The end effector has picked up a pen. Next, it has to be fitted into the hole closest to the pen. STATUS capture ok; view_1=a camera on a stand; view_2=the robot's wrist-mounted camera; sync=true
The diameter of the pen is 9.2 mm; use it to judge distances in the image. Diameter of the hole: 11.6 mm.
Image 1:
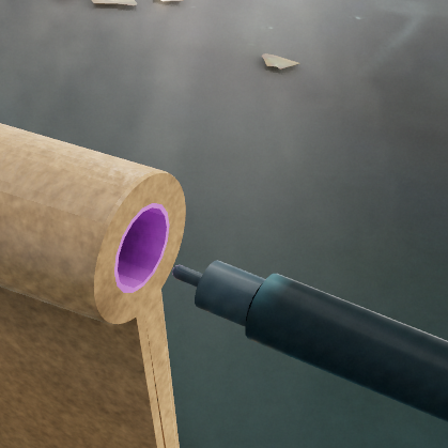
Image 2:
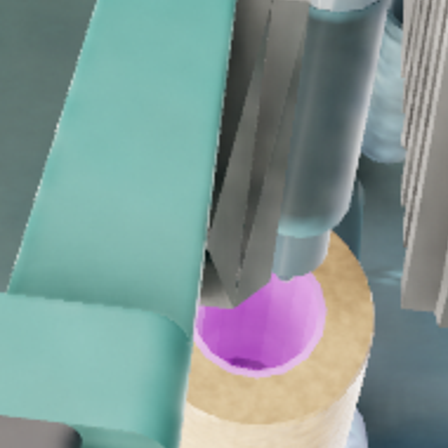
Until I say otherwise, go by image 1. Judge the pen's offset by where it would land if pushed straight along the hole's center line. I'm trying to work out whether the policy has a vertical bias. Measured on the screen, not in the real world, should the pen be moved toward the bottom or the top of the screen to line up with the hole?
Top

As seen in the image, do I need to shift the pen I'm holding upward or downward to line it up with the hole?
upward

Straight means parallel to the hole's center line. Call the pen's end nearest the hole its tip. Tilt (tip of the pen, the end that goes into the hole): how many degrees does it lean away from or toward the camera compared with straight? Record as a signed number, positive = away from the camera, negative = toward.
-3°

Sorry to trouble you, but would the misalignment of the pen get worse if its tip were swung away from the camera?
No

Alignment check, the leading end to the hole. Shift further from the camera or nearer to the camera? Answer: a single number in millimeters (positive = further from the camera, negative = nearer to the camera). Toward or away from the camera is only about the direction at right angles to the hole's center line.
+1

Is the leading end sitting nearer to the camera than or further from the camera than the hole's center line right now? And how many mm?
1 mm nearer

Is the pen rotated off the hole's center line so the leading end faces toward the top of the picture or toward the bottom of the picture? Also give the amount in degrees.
4 degrees up
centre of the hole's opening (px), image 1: (143, 247)
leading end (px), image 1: (173, 269)
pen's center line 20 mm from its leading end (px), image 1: (302, 322)
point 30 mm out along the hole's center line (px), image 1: (336, 309)
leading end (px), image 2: (284, 276)
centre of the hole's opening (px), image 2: (255, 309)
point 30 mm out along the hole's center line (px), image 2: (283, 148)
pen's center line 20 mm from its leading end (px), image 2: (305, 150)
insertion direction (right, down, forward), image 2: [-0.09, 0.67, 0.74]
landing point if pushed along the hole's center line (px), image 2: (278, 307)
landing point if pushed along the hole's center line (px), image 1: (134, 257)

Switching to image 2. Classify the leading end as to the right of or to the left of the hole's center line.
right

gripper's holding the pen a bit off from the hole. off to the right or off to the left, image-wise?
to the right
